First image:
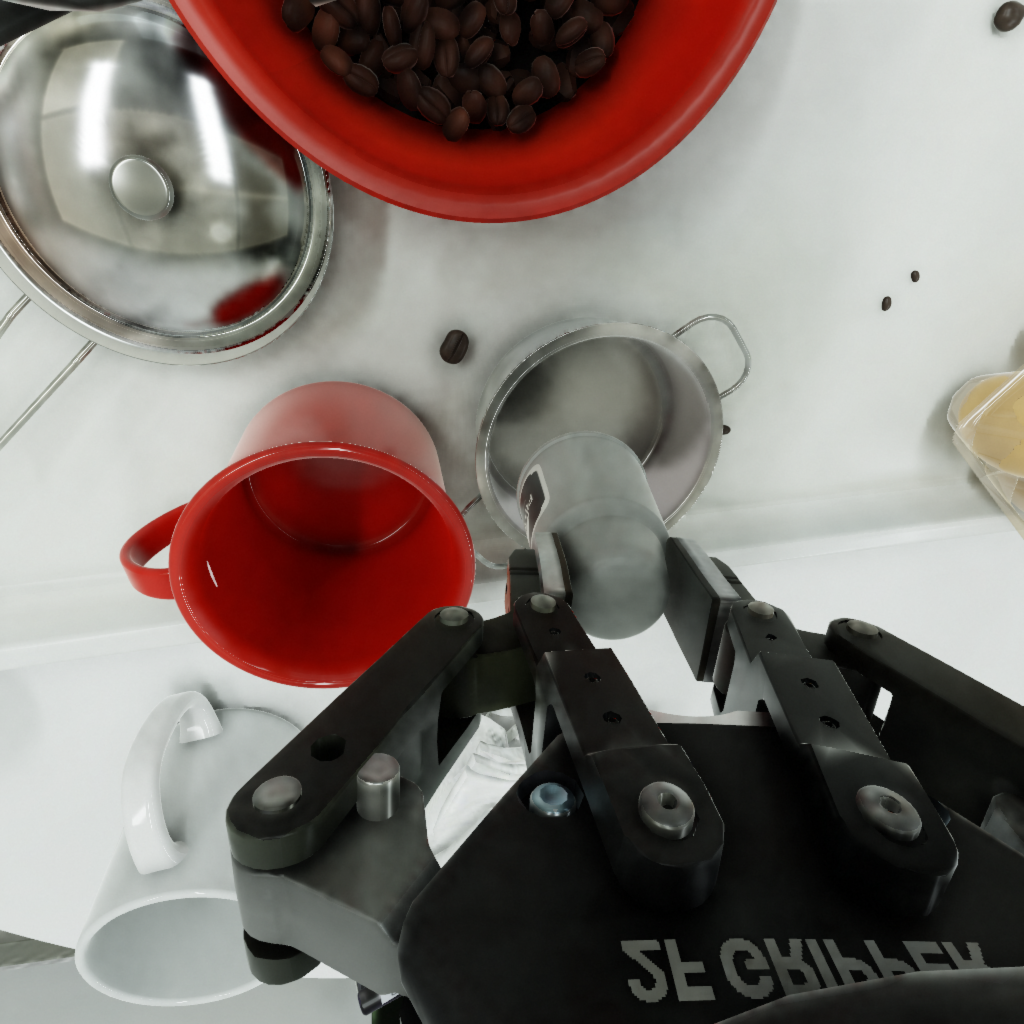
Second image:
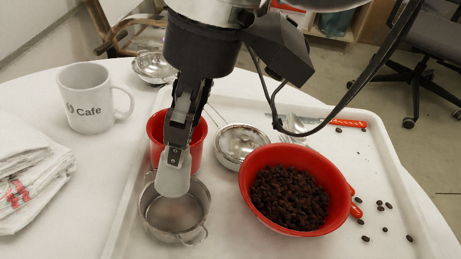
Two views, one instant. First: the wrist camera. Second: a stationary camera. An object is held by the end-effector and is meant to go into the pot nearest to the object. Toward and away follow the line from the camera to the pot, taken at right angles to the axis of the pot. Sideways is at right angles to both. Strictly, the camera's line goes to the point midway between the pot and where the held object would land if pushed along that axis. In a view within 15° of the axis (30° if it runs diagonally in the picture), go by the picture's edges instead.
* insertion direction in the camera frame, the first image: [-0.19, -0.48, 0.86]
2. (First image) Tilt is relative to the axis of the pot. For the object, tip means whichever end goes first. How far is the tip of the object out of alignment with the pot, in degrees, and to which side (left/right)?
5.2 degrees, right
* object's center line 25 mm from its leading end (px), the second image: [174, 171]
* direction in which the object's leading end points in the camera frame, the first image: [-0.03, -0.42, 0.91]
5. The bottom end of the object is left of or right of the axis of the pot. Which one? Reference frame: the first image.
left
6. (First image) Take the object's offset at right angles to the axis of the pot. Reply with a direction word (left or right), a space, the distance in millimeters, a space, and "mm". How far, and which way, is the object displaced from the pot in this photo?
left 14.6 mm
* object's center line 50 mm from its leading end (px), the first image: [604, 561]
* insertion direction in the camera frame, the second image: [-0.13, 0.72, 0.68]
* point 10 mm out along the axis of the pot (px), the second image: [175, 196]
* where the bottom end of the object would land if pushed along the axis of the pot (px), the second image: [172, 192]
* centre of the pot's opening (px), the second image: [175, 201]
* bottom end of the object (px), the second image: [172, 184]
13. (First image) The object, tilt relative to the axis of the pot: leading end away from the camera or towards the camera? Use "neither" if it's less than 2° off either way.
away
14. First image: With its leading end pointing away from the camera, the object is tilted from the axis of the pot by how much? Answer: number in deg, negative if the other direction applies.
8.8
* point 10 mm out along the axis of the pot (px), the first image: [611, 465]
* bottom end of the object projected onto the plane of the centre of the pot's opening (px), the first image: [568, 472]
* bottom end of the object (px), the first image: [581, 492]
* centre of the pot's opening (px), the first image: [602, 454]
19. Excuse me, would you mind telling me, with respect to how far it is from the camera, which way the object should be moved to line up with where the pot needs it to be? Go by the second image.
Nearer the camera
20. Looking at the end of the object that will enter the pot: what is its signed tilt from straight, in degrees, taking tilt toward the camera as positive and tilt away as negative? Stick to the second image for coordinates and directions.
8.5°
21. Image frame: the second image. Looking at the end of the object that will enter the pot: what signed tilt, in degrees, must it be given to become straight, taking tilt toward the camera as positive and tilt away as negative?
-8.5°
